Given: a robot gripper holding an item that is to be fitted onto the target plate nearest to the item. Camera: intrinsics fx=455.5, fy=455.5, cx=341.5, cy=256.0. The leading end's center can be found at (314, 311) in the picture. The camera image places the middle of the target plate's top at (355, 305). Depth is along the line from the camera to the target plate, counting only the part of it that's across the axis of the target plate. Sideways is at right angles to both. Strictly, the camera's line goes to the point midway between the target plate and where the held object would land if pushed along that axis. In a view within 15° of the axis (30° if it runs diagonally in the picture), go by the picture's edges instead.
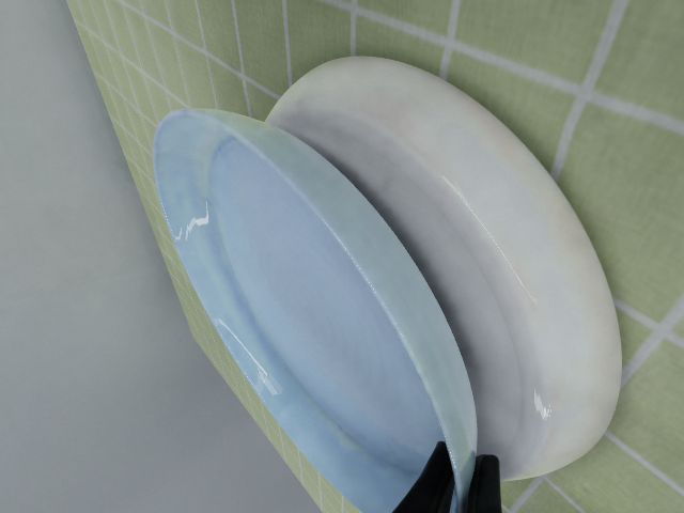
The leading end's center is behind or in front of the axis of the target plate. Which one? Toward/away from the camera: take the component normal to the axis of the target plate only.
Behind

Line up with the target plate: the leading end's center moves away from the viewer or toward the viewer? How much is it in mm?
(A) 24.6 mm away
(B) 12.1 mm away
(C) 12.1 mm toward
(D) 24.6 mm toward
C

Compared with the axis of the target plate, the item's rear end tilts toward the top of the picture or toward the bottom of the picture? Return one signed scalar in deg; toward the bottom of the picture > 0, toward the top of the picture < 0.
1.3

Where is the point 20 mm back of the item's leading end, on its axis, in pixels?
(275, 337)

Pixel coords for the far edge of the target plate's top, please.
(301, 337)

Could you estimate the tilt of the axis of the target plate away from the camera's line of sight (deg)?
64.1°

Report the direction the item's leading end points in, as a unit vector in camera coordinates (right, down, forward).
[0.75, -0.46, 0.47]

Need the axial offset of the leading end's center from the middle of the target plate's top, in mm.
12.0 mm

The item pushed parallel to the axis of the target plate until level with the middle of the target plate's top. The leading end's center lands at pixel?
(336, 297)

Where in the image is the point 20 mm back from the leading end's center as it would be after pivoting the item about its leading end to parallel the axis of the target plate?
(275, 336)
